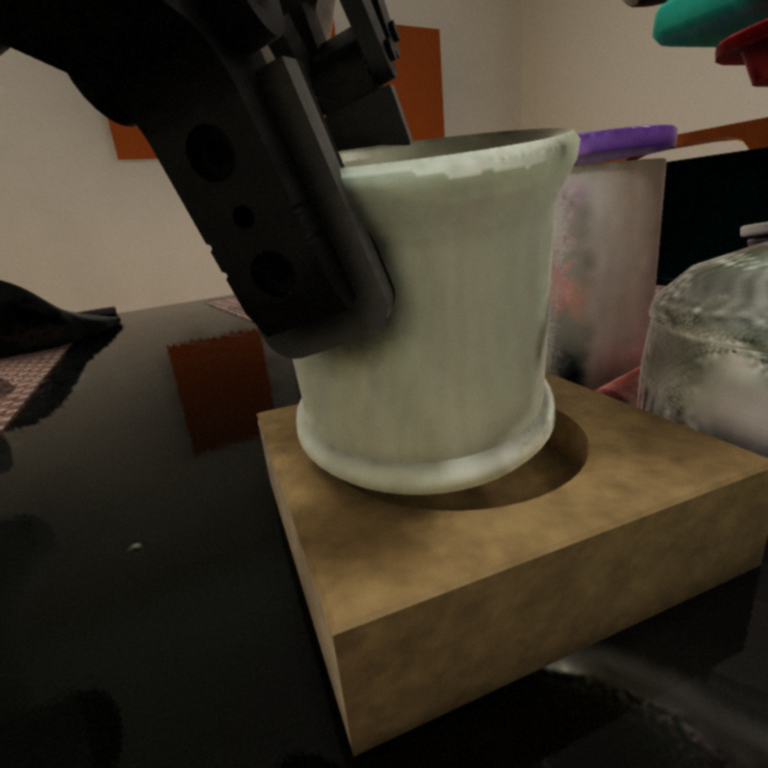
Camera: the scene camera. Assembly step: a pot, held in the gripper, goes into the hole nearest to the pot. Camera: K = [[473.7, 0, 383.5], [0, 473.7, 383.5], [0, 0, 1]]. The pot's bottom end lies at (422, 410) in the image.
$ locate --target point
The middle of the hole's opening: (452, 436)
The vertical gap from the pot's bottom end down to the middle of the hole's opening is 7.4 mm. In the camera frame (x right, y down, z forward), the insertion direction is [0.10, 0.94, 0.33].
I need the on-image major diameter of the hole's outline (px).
261 px

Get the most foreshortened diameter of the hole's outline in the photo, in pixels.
120 px

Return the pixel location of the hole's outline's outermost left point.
(329, 442)

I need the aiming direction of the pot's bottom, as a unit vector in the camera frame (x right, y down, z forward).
[0.11, 0.86, 0.49]

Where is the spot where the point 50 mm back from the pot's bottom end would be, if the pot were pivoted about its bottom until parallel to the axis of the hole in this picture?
(407, 205)

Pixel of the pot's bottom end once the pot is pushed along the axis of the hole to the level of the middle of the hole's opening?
(424, 436)

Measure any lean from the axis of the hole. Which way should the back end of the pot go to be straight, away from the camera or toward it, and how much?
Away from the camera, 10 degrees.

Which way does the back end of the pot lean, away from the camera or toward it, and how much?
Toward the camera, 10 degrees.

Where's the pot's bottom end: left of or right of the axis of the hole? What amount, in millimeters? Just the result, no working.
Left, 7.4 mm

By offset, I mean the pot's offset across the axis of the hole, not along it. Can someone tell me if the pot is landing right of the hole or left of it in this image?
It's landing left of it.

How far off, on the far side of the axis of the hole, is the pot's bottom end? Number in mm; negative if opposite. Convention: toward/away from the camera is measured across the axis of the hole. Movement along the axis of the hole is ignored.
+0.6
